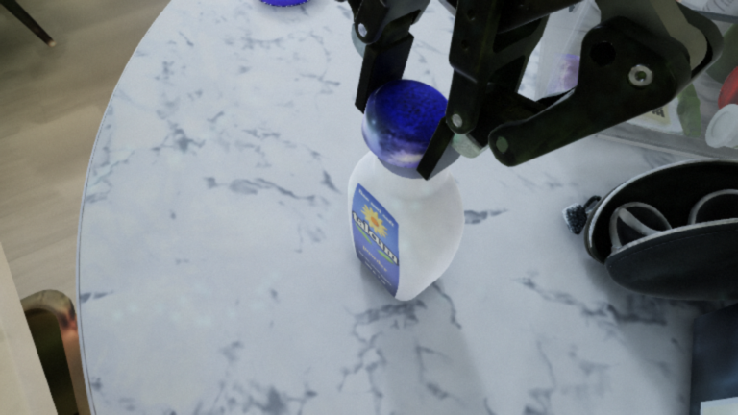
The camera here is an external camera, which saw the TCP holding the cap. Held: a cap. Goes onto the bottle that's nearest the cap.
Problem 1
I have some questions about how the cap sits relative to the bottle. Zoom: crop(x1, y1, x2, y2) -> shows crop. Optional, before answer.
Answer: crop(330, 30, 500, 200)
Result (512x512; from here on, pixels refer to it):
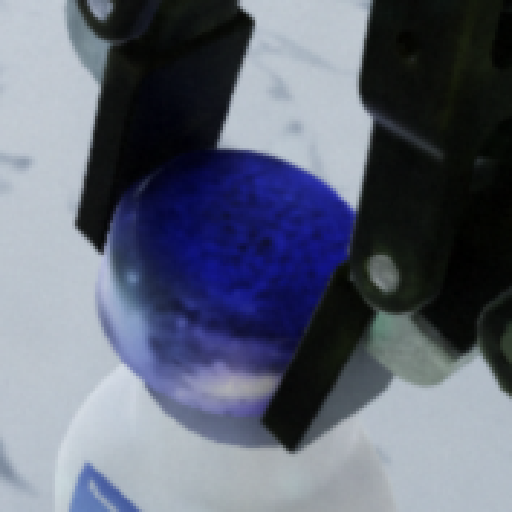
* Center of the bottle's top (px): (253, 351)
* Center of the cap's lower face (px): (223, 310)
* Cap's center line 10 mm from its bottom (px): (239, 267)
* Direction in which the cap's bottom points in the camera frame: [-0.16, 0.47, 0.86]
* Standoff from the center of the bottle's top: 4.0 mm
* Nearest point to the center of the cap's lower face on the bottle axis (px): (255, 334)
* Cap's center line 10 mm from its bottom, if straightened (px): (228, 266)
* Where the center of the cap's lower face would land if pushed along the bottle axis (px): (222, 326)
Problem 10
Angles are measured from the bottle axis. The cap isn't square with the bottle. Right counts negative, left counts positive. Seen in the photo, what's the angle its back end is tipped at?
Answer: -9°
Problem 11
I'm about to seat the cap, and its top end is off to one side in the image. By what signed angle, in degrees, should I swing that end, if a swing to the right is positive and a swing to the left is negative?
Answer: -9°
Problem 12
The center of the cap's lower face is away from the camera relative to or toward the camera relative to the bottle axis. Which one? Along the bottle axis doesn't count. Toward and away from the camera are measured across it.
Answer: Away
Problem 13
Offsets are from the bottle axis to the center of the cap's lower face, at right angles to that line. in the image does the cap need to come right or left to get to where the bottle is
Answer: right
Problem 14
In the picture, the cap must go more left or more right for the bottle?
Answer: More right
